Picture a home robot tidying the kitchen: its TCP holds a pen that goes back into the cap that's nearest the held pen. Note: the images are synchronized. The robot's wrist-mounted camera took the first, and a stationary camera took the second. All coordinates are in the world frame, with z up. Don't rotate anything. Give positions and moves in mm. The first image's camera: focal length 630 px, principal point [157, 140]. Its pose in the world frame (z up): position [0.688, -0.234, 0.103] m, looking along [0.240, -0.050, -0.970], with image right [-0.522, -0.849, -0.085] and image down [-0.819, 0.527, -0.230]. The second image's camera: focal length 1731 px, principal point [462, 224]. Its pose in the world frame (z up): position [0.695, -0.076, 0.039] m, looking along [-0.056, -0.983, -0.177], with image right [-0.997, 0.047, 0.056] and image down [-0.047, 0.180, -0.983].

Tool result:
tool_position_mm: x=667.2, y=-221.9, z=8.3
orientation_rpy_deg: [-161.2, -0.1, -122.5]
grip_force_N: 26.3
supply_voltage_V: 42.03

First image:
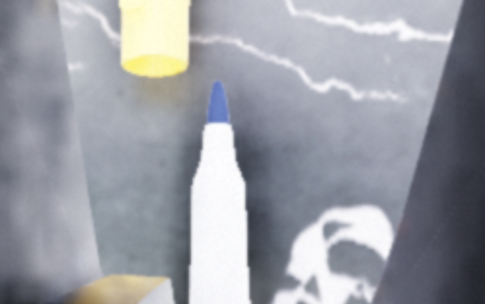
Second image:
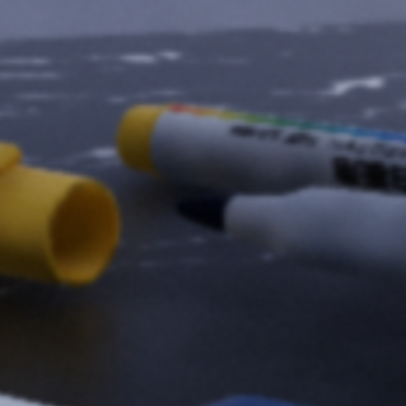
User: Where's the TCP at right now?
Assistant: x=667.2, y=-221.9, z=8.3

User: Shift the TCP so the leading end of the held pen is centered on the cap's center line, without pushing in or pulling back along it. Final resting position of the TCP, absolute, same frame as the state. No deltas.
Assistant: x=672.8, y=-213.2, z=6.4
